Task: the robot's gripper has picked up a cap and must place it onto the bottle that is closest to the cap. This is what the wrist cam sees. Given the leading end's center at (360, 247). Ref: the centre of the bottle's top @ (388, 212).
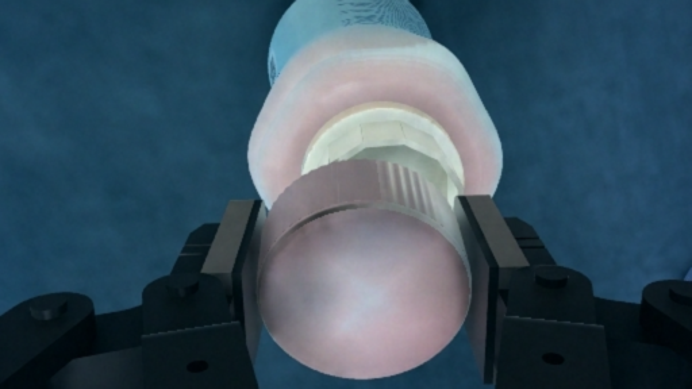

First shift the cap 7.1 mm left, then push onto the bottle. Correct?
Not yet. That move goes the wrong way. Tilt the cap's rear end 2 deg right and 7 deg closer to the camera, pivoting on its leading end. Move the cap 7.1 mm right. Then guide it straight on.
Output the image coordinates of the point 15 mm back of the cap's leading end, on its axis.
(363, 290)
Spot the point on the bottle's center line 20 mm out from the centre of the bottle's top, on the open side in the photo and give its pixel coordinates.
(397, 251)
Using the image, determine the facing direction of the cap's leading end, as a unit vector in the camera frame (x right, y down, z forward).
[-0.02, -0.48, 0.88]
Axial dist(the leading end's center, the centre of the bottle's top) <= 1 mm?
no
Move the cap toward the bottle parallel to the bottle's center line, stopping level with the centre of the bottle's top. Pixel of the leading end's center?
(356, 217)
